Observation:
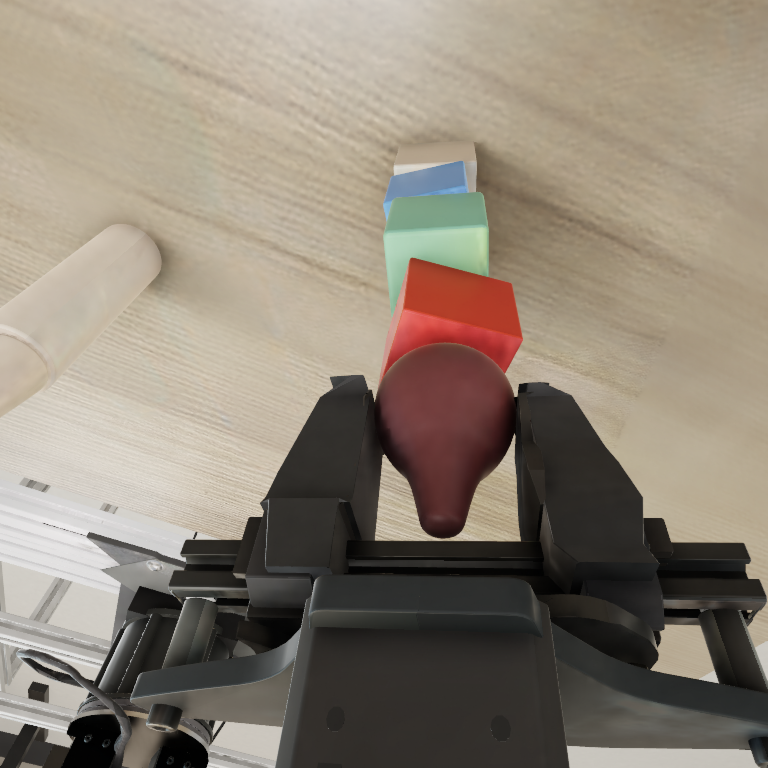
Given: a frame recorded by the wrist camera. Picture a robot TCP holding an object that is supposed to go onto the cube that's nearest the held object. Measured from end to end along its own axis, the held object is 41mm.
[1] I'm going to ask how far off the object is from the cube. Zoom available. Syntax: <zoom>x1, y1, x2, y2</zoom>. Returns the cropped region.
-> <zoom>240, 210, 550, 520</zoom>
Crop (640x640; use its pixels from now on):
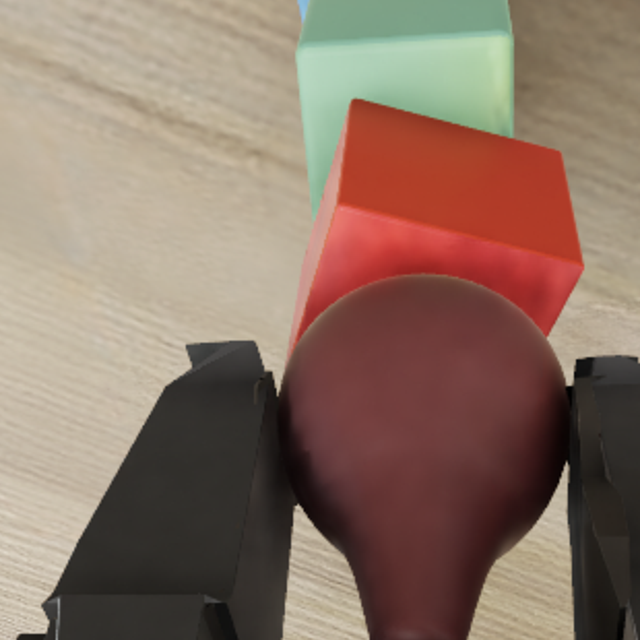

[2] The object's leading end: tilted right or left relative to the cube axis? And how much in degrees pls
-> 0 degrees

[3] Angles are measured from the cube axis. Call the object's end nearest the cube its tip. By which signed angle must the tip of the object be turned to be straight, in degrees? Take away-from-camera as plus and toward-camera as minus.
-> +3°

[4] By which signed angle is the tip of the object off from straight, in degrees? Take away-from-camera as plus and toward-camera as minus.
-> -3°

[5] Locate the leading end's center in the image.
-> (422, 368)

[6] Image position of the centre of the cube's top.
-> (423, 333)

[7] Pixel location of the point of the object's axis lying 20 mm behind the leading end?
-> (420, 493)

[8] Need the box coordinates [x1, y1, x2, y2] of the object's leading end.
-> [298, 267, 549, 456]

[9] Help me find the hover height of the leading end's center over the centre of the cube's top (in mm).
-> 7

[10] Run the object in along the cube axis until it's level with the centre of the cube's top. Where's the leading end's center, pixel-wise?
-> (423, 334)
